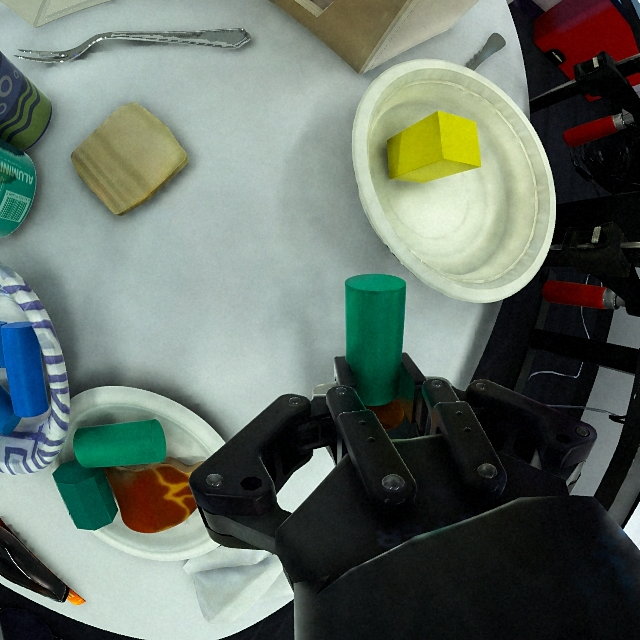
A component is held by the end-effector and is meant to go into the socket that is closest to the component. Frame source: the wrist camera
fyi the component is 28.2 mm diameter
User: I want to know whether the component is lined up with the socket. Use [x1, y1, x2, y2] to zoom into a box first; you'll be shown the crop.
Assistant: [220, 230, 490, 500]
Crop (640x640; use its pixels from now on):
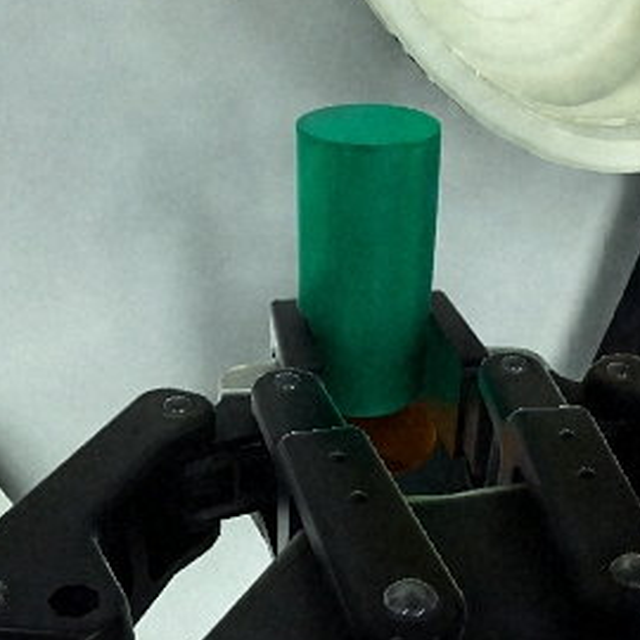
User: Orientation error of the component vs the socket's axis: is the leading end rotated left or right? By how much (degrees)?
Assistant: 1° right
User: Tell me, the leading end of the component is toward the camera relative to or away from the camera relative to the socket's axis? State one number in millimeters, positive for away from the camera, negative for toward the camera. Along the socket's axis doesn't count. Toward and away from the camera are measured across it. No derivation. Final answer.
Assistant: 8.1
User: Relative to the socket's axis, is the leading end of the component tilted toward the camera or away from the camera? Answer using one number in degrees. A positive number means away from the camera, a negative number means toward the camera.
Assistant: -1
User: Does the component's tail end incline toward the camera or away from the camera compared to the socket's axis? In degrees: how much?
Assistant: 1° away
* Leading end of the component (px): [360, 379]
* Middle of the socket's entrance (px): [370, 429]
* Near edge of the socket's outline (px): [367, 474]
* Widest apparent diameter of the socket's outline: 131 px
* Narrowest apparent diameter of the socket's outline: 83 px
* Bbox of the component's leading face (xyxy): [298, 346, 423, 418]
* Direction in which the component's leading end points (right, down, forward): [0.04, 0.92, 0.39]
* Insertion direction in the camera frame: [0.04, 0.91, 0.40]
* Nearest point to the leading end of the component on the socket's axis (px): [372, 402]
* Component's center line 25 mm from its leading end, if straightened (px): [366, 282]
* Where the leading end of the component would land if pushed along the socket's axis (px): [359, 406]
